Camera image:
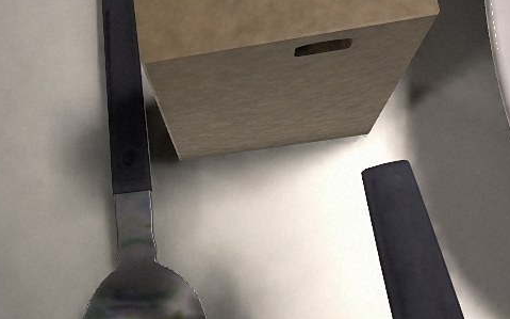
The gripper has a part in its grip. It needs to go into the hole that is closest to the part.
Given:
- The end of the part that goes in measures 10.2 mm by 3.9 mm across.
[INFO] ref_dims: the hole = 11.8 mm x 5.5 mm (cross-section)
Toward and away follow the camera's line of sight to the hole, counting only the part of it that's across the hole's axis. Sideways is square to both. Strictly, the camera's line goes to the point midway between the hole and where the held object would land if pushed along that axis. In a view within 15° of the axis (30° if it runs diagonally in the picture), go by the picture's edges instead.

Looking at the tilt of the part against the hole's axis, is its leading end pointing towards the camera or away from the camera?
Away
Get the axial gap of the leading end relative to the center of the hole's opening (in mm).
27.2 mm
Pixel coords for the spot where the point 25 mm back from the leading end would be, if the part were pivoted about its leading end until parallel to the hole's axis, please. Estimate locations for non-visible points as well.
(409, 293)
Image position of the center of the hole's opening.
(323, 47)
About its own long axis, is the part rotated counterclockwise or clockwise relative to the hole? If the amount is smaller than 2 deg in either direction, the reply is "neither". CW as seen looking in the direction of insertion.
Counterclockwise
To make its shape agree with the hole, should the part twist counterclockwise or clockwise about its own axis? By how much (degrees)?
Clockwise, 11.9 deg
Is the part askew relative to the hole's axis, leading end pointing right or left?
Left
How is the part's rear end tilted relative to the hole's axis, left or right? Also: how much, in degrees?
Right, 3.6 deg
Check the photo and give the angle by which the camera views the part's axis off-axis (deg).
66.9 deg
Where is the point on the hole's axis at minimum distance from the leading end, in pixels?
(346, 171)
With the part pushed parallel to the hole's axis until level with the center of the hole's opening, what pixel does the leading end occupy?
(358, 37)
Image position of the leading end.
(383, 164)
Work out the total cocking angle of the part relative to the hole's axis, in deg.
10.6 deg
